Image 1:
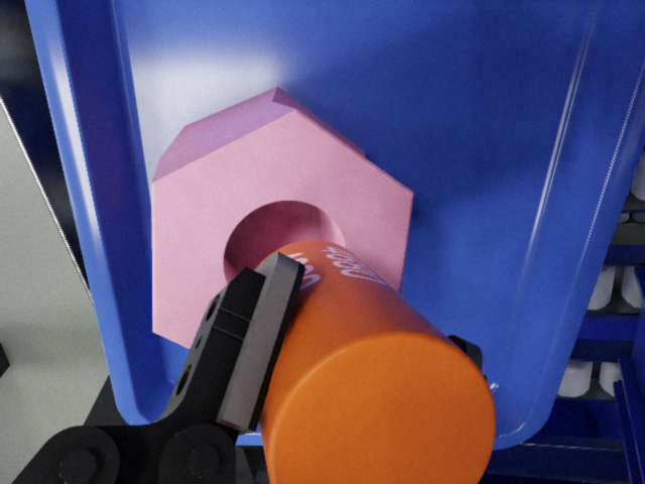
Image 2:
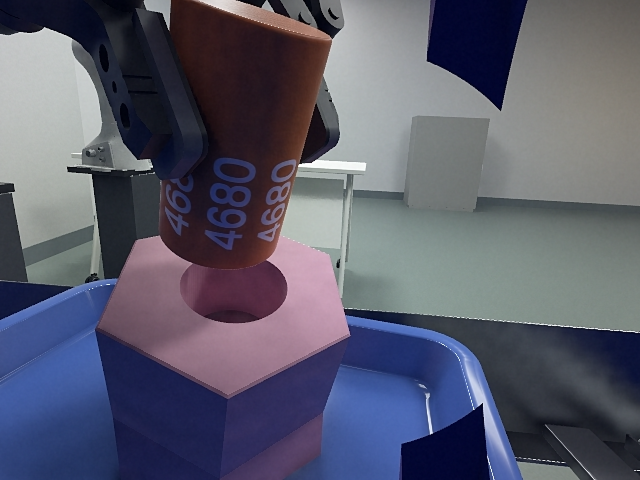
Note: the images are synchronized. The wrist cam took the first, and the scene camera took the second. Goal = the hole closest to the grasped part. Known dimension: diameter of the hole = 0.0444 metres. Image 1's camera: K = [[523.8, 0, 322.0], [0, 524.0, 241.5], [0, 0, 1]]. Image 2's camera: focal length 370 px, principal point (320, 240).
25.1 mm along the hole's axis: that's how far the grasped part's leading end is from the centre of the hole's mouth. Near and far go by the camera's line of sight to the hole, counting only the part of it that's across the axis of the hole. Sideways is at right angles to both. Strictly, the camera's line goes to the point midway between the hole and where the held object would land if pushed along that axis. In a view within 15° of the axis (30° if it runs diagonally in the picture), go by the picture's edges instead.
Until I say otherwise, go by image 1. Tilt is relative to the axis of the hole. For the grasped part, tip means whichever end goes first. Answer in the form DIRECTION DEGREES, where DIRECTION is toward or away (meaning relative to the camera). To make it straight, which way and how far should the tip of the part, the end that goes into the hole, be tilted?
toward 5

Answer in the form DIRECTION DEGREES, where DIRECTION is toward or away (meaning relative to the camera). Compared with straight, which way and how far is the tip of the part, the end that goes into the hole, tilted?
away 5

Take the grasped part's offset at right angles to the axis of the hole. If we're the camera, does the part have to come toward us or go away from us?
toward us
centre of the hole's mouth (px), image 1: (286, 261)
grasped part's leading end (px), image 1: (309, 306)
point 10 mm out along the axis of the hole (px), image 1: (291, 271)
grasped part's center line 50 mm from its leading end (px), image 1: (351, 381)
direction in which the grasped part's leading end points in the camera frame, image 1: [-0.21, -0.22, 0.95]
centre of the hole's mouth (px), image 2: (235, 283)
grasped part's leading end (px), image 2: (220, 233)
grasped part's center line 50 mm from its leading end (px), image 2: (242, 103)
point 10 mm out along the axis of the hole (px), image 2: (237, 265)
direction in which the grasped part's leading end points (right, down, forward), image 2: [-0.28, 0.80, 0.53]
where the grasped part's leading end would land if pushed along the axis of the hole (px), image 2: (217, 282)
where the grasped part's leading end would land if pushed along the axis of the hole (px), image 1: (294, 278)
